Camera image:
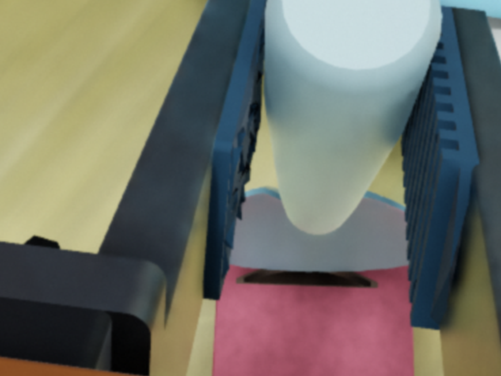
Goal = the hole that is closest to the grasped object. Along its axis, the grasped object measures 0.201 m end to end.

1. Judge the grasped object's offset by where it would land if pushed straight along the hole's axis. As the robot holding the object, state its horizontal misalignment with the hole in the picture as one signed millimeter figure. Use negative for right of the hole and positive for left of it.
+2.2 mm
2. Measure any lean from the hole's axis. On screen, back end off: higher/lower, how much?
Higher, 5°
